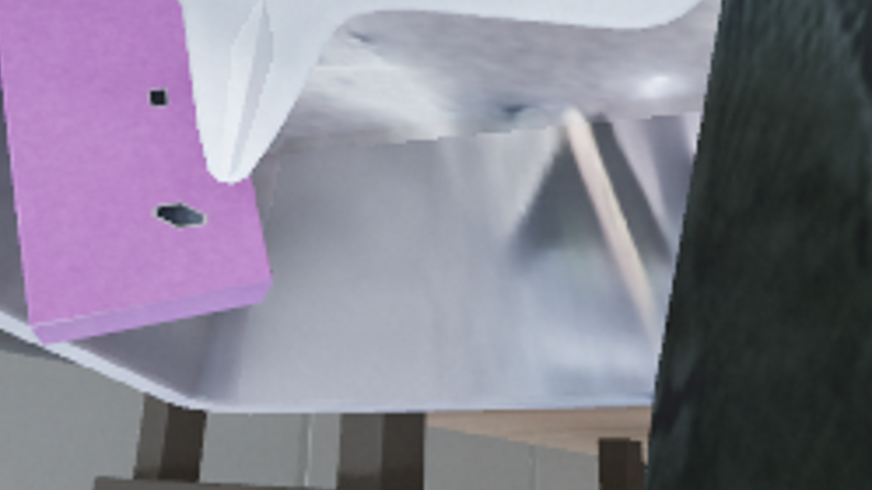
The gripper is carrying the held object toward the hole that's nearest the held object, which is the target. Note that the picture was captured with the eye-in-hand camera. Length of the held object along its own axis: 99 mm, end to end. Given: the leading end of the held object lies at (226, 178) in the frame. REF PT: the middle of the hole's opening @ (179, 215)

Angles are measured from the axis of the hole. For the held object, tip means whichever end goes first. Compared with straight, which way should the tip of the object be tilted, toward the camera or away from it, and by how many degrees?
Toward the camera, 4°

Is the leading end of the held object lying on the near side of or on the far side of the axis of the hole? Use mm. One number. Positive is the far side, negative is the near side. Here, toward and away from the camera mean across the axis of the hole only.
-1

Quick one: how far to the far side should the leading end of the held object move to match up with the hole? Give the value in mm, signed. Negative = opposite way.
1

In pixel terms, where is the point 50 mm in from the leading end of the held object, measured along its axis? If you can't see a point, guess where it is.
(254, 45)

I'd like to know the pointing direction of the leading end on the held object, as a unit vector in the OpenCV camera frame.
[-0.13, 0.33, 0.94]

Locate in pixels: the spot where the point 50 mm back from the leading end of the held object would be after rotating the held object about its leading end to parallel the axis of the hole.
(262, 10)

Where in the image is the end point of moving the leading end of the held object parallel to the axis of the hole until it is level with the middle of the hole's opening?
(217, 223)
